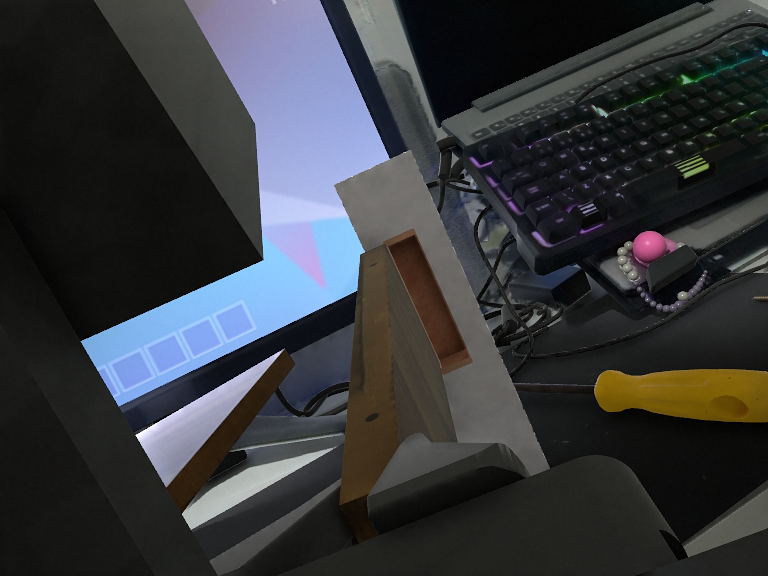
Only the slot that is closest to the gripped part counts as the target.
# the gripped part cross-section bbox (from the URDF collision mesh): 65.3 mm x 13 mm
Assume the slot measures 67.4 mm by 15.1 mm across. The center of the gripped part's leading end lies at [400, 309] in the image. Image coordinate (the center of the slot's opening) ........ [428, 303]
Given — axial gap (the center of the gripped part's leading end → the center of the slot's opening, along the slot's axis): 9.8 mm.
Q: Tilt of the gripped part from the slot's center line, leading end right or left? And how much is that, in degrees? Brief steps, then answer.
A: Leading end at [400, 309]
50 mm back along its center line: [404, 346]
If it were straight, that would be at [402, 335]
The difference has a component of 2.1 px right
At about 2.44 px/mm, that's 2.1 / 2.44 = 0.9 mm
Its rear end leans asin(0.9 / 50) = 1° that way, so its leading end points left
Final answer: 1° left

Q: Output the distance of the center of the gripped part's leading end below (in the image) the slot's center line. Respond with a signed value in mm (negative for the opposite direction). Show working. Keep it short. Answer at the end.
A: Leading end at [400, 309], slot at [428, 303]
Gap along the axis ≈ 9.8 mm
Pushed straight in, it lands at [400, 305]
Its miss has a component of 2.4 px toward the bottom of the picture
Scale that way ≈ 1.99 px/mm
Offset = 2.4 / 1.99 = 1.2 mm
Final answer: 1.2

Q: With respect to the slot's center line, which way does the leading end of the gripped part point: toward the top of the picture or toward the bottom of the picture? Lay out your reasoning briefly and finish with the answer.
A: Leading end at [400, 309]
50 mm back along its center line: [404, 346]
If it were straight, that would be at [402, 335]
The difference has a component of 11.5 px toward the bottom of the picture
At about 2.36 px/mm, that's 11.5 / 2.36 = 4.9 mm
Its rear end leans asin(4.9 / 50) = 6° that way, so its leading end points toward the top of the picture
Final answer: up

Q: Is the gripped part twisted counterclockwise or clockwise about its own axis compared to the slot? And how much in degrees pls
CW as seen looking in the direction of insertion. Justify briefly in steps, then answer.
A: Across its leading end, its midline runs from [388, 314] to [413, 304]
Matched to the slot, that would run from [388, 314] to [412, 304]
So it's rolled about 0°
Final answer: 0°

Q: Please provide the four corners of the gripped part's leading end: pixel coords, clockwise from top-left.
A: [359, 254], [385, 243], [439, 362], [415, 372]

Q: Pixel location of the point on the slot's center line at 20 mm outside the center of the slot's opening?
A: [430, 311]
